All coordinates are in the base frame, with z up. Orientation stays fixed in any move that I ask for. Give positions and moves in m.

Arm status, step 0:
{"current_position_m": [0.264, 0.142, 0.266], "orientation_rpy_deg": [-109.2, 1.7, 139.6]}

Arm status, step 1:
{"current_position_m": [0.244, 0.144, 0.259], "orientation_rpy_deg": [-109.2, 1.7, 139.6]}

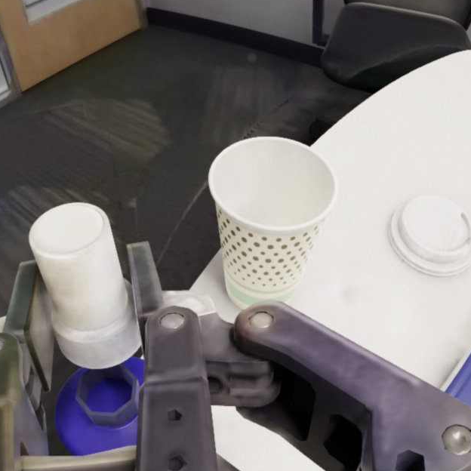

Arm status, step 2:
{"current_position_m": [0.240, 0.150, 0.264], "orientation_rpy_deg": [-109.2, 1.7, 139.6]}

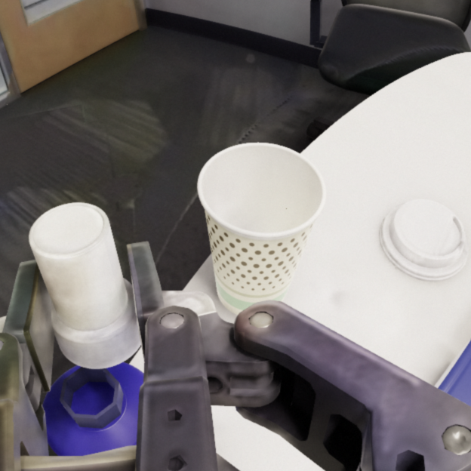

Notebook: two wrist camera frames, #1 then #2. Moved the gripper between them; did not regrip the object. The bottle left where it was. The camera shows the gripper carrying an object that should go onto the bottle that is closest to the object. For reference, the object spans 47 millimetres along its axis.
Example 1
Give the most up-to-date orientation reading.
[-109.2, 1.7, 139.6]
